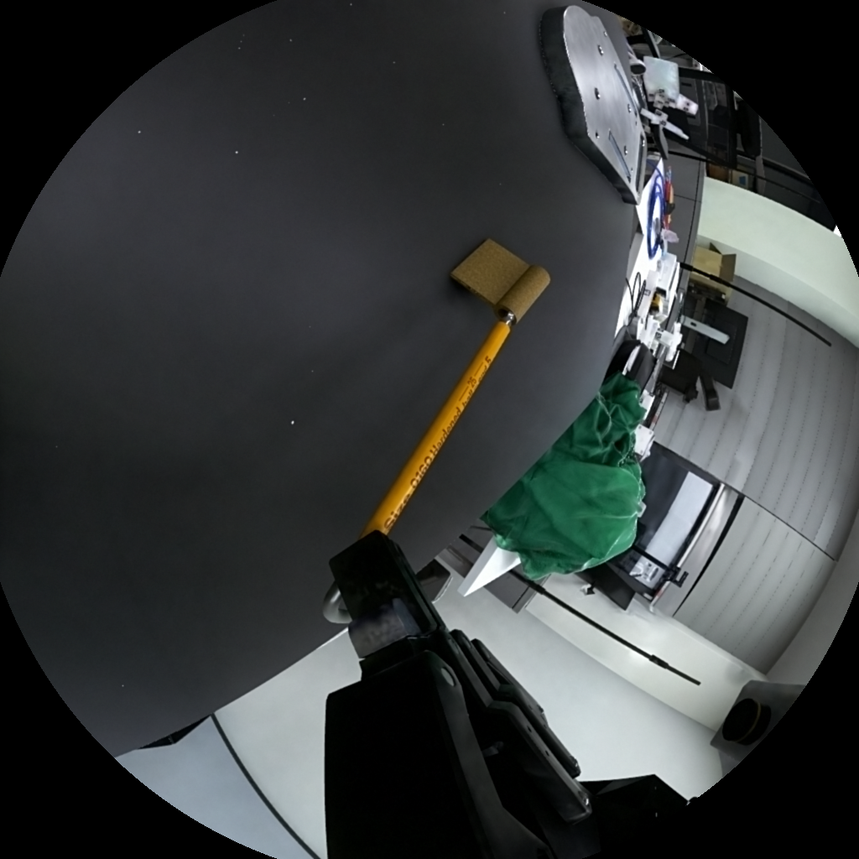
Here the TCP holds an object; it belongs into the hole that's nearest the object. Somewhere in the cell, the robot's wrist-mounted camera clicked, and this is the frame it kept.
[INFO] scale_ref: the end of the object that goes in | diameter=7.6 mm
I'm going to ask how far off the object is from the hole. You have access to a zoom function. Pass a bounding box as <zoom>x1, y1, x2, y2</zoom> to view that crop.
<zoom>460, 250, 560, 350</zoom>
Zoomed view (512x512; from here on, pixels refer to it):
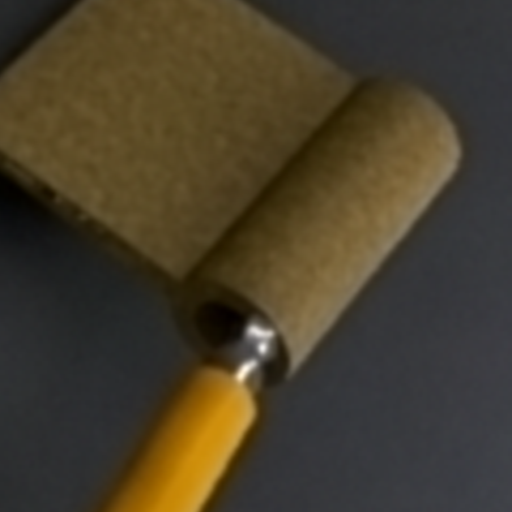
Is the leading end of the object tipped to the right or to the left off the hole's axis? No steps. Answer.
left
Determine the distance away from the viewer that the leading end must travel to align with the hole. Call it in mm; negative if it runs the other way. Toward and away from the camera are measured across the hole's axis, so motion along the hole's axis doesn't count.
8.8
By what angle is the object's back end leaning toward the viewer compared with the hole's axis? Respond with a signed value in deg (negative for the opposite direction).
13
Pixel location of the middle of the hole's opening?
(229, 334)
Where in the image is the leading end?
(259, 329)
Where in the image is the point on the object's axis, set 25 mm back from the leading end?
(162, 490)
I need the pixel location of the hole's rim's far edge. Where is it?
(215, 351)
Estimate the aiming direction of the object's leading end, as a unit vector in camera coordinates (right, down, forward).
[0.50, -0.79, 0.36]
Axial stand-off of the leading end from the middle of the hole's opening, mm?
3.0 mm
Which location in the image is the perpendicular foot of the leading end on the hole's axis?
(214, 352)
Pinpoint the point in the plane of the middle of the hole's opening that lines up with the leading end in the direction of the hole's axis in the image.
(275, 311)
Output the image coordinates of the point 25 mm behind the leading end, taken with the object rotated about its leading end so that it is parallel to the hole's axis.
(119, 498)
